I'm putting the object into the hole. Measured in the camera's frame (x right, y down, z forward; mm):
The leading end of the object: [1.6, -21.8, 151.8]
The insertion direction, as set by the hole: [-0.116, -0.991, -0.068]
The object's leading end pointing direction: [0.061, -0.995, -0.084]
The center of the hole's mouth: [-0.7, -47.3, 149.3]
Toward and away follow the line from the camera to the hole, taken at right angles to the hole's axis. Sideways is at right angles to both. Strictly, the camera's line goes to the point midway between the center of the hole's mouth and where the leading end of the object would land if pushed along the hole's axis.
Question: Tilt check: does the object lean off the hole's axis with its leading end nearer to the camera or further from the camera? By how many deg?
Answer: Nearer, 1°
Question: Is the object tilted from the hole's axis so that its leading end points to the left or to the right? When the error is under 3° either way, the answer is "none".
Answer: Right
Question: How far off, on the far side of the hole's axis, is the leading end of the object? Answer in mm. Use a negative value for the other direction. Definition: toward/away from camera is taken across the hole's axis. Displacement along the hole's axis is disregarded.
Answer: 1
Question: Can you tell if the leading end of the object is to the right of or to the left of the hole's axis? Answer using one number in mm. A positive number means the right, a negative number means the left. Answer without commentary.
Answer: -1
